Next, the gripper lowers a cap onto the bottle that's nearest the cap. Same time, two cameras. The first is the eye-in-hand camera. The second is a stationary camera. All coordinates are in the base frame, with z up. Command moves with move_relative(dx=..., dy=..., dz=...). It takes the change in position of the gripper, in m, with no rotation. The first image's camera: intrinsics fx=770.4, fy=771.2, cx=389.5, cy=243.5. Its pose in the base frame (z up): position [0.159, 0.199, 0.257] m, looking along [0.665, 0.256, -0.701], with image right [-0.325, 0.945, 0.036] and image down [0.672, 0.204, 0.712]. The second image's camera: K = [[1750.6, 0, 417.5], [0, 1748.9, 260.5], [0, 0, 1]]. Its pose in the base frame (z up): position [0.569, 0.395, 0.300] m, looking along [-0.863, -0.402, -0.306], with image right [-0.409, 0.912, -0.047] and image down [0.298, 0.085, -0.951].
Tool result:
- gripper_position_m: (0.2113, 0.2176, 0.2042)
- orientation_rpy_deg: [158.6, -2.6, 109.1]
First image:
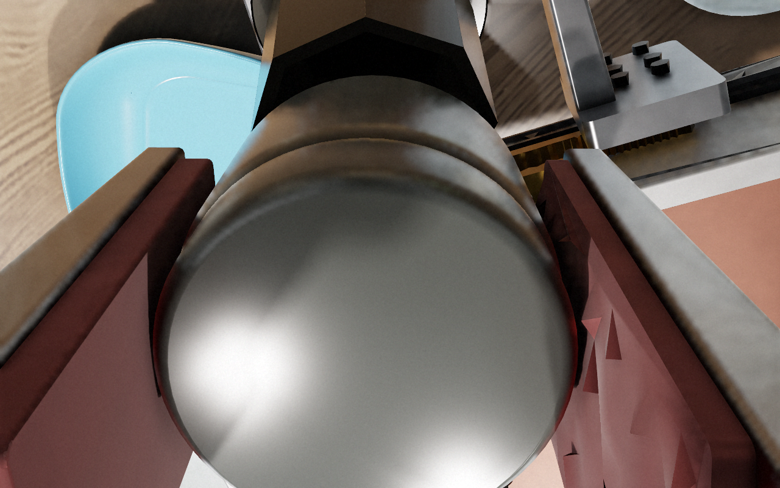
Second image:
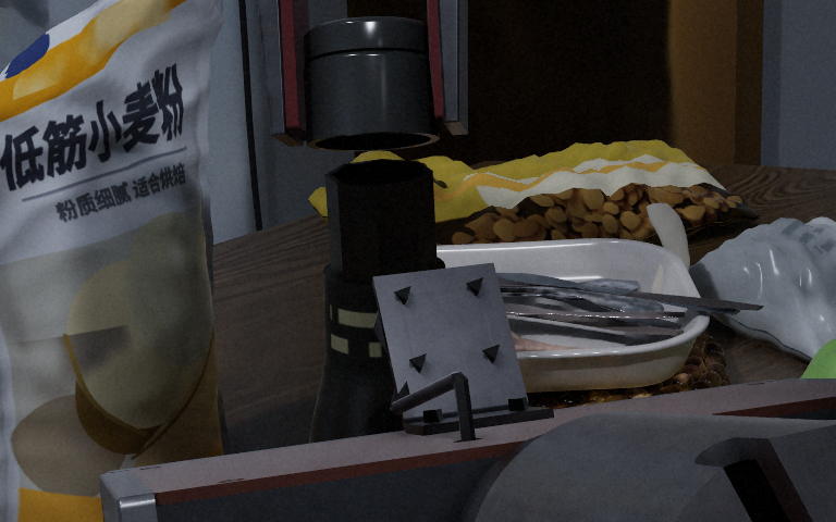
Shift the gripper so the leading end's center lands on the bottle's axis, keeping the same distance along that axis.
move_relative(dx=-0.0056, dy=-0.0017, dz=0.0000)
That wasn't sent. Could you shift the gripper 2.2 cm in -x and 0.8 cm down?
move_relative(dx=-0.0220, dy=0.0000, dz=-0.0080)
